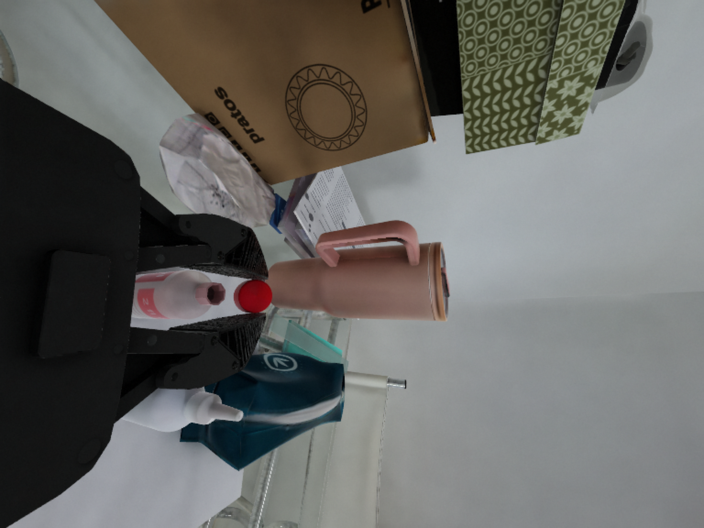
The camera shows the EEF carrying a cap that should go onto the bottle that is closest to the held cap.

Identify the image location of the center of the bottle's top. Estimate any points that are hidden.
[215, 293]
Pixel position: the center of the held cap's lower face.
[250, 296]
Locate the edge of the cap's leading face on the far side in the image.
[266, 295]
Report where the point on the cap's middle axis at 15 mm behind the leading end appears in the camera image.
[256, 296]
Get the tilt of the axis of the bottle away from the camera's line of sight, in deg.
38 degrees
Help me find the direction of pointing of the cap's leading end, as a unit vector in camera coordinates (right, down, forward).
[-0.59, 0.11, 0.80]
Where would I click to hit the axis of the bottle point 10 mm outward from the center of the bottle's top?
[224, 293]
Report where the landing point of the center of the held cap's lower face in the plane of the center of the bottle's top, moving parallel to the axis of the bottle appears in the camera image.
[215, 297]
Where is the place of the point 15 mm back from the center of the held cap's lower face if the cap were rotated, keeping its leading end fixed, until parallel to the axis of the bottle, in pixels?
[266, 295]
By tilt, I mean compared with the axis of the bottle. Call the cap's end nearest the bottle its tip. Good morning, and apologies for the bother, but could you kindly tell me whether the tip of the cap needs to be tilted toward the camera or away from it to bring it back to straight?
Toward
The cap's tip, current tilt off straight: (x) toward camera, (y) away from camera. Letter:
y
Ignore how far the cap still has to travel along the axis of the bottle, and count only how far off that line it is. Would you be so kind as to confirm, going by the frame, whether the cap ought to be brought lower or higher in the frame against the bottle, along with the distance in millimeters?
Higher, 2.8 mm
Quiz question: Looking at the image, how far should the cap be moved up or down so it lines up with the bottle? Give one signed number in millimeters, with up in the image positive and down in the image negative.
+2.8 mm
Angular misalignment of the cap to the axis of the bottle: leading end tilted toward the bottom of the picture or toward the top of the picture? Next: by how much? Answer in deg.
Down, 1 degree
